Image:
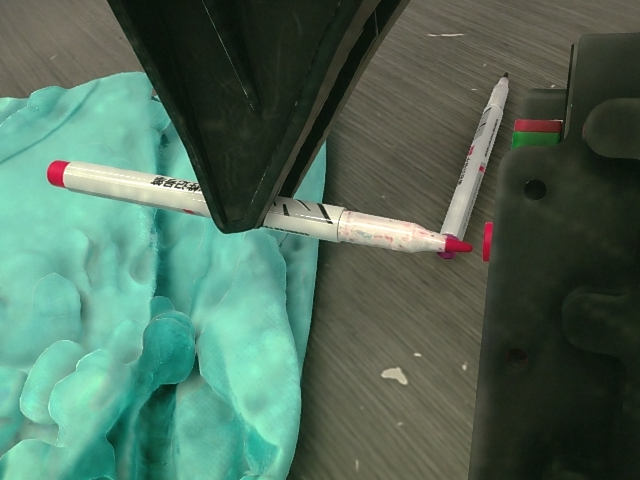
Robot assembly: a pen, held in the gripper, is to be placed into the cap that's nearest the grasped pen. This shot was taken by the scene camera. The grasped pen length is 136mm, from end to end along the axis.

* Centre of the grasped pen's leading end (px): x=472, y=249
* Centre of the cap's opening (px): x=484, y=242
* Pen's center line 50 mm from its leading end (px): x=296, y=216
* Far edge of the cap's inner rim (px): x=485, y=242
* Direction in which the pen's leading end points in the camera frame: [0.94, 0.18, -0.29]
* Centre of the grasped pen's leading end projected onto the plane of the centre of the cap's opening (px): x=482, y=249
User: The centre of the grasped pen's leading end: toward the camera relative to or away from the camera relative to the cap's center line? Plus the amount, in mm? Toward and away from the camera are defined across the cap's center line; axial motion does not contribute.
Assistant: Hard to tell from this view: probably between 11.0 mm toward and 14.0 mm away. A closer look or another angle would help.
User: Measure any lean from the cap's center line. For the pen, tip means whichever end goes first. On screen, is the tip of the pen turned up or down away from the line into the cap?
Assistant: down
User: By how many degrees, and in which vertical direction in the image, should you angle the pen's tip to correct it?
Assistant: 5° up
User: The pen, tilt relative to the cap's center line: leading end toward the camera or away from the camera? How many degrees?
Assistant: Away, 2°
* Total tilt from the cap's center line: 6°
